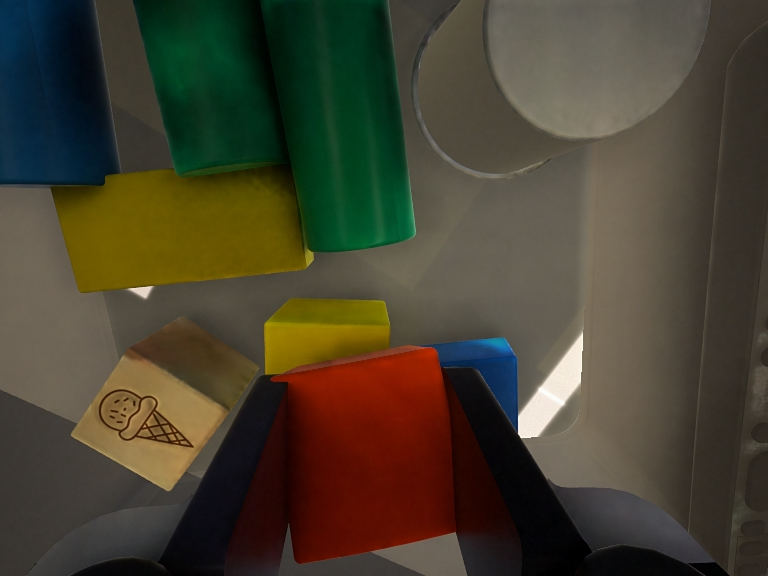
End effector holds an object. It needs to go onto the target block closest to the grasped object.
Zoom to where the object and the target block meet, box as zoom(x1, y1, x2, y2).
zoom(230, 246, 560, 576)
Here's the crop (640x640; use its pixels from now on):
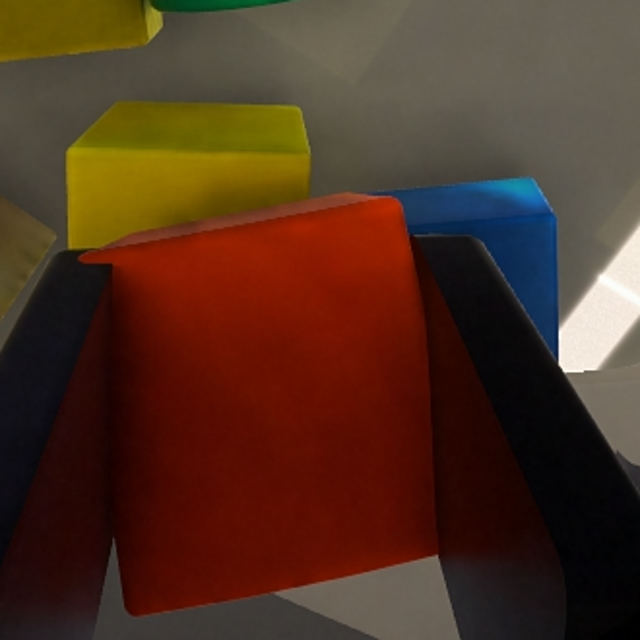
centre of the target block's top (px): (187, 263)
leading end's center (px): (261, 336)
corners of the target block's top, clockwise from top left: (63, 148), (311, 156), (301, 369), (68, 365)
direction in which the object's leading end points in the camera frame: [-0.03, 0.15, 0.99]
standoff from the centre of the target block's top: 7.3 mm
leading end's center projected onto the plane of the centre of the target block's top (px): (262, 305)

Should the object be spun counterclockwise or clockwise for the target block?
Clockwise

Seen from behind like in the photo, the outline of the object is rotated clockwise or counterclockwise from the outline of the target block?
counterclockwise

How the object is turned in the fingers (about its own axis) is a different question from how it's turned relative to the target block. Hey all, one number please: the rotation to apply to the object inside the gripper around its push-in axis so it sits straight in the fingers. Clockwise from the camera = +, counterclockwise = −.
10°

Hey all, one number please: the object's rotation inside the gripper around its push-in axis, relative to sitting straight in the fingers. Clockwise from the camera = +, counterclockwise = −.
-10°

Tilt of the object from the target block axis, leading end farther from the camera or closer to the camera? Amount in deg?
21 degrees farther

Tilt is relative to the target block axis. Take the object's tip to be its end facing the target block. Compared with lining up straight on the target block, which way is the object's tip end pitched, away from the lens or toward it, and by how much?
Away from the lens, 21°

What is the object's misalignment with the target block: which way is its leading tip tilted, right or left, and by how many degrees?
Right, 3 degrees

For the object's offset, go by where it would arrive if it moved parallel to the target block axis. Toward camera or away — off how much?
4.8 mm away from the camera.

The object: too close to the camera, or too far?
Too far
